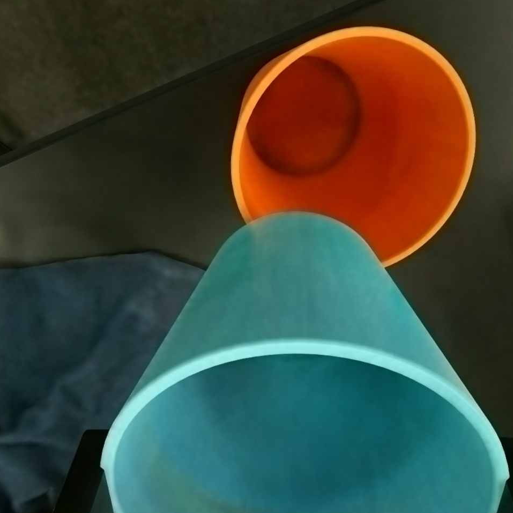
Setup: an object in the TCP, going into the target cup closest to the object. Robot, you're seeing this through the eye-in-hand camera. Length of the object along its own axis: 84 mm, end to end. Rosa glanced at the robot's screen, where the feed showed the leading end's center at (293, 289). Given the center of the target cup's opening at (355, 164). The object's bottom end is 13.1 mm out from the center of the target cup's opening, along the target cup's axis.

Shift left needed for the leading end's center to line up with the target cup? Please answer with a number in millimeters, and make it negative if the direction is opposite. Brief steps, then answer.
Leading end at (293, 289), target cup at (355, 164)
Gap along the axis ≈ 13.1 mm
Pushed straight in, it lands at (286, 272)
Its miss has a component of 60.5 px left
Scale that way ≈ 2.97 px/mm
Offset = 60.5 / 2.97 = 20.4 mm
Answer: -20.4

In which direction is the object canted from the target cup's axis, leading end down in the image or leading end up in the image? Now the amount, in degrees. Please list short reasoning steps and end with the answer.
Leading end at (293, 289)
50 mm back along its center line: (295, 391)
If it were straight, that would be at (332, 382)
The difference has a component of 9.1 px down in the image
At about 3.29 px/mm, that's 9.1 / 3.29 = 2.8 mm
Its tail end leans asin(2.8 / 50) = 3° that way, so its leading end points up in the image
Answer: 3° up

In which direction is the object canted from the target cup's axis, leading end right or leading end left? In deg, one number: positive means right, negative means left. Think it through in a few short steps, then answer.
Leading end at (293, 289)
50 mm back along its center line: (295, 391)
If it were straight, that would be at (332, 382)
The difference has a component of 35.6 px left
At about 4.0 px/mm, that's 35.6 / 4.0 = 8.9 mm
Its tail end leans asin(8.9 / 50) = 10° that way, so its leading end points right
Answer: 10

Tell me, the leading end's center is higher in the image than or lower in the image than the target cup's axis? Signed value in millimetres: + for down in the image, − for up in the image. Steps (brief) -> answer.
Leading end at (293, 289), target cup at (355, 164)
Gap along the axis ≈ 13.1 mm
Pushed straight in, it lands at (286, 272)
Its miss has a component of 105.5 px down in the image
Scale that way ≈ 2.87 px/mm
Offset = 105.5 / 2.87 = 36.8 mm
Answer: 36.8
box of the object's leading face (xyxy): [209, 209, 381, 357]
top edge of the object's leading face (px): (298, 209)
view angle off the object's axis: 30°
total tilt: 11°
